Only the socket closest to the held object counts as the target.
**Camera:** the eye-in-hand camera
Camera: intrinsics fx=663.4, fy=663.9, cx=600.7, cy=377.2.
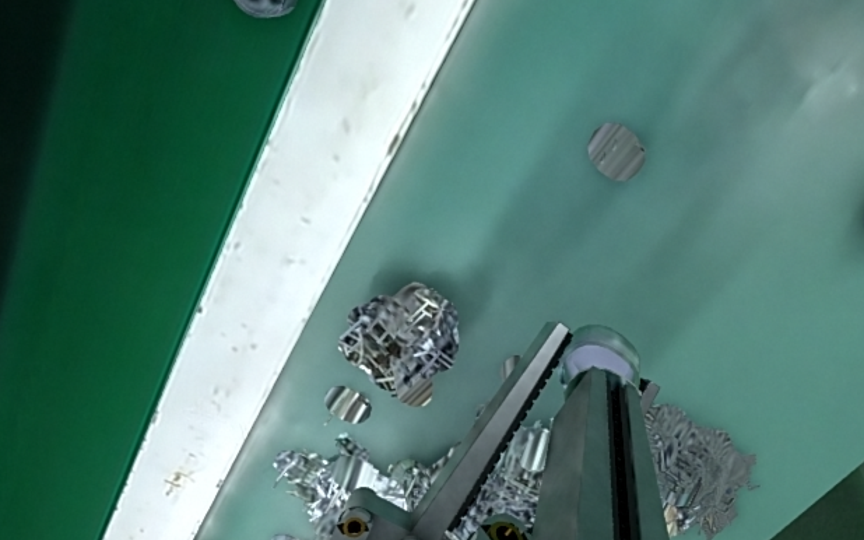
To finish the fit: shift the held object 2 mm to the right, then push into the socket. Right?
Not yet. That move goes the wrong way. Swing the held object's back end 4 deg to the left, pivoting on its leading end. Move the held object 2 mm to the left. Then slide it straight in.
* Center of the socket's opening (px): (598, 376)
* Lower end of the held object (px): (602, 398)
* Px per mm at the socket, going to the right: 3.1
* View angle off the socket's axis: 31 deg
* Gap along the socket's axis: 13 mm
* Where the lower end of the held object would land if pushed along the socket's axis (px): (605, 377)
